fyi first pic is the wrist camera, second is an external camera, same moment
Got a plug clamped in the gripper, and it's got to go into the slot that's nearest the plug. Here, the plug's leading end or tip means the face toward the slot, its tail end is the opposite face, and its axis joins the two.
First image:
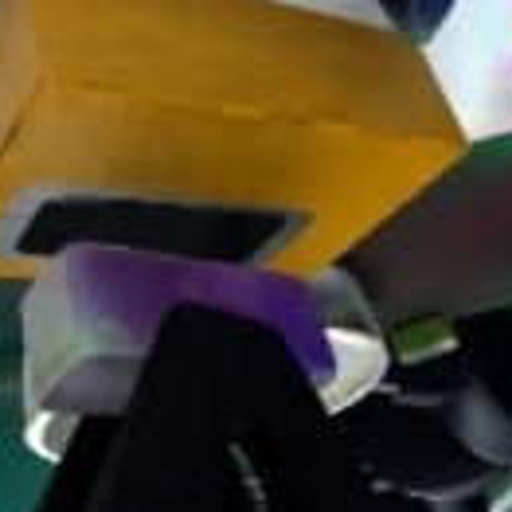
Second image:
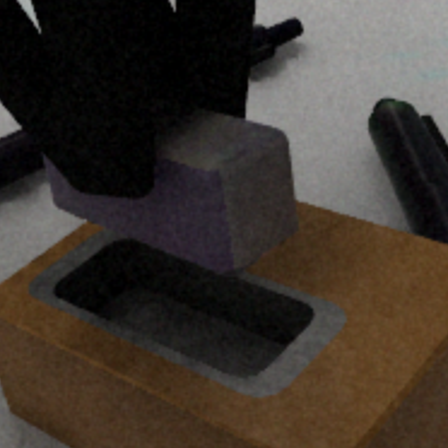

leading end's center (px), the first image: (169, 281)
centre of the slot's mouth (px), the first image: (156, 234)
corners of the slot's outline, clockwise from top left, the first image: (49, 192), (295, 216), (240, 267), (8, 254)
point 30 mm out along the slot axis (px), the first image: (203, 449)
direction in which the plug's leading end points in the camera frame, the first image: [-0.20, -0.73, 0.66]
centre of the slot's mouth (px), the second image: (177, 300)
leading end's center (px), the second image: (171, 225)
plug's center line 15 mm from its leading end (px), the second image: (154, 126)
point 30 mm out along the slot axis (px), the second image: (132, 111)
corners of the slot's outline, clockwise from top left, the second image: (44, 291), (120, 234), (324, 309), (250, 384)
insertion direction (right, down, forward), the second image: [0.16, 0.88, 0.45]
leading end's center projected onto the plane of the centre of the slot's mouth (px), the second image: (184, 280)
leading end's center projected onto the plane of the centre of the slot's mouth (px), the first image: (155, 219)
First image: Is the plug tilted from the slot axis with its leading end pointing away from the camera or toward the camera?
away
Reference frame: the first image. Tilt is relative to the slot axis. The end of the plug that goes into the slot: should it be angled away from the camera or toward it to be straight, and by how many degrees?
Toward the camera, 5.9°
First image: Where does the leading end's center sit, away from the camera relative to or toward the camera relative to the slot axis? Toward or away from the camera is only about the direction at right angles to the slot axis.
toward
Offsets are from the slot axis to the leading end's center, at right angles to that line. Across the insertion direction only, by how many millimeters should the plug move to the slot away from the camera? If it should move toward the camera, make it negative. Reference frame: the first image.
+4.5 mm
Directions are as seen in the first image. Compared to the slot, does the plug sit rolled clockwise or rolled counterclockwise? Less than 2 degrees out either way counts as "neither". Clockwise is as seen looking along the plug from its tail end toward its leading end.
clockwise
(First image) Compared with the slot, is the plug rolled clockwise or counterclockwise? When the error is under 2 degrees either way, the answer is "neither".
clockwise
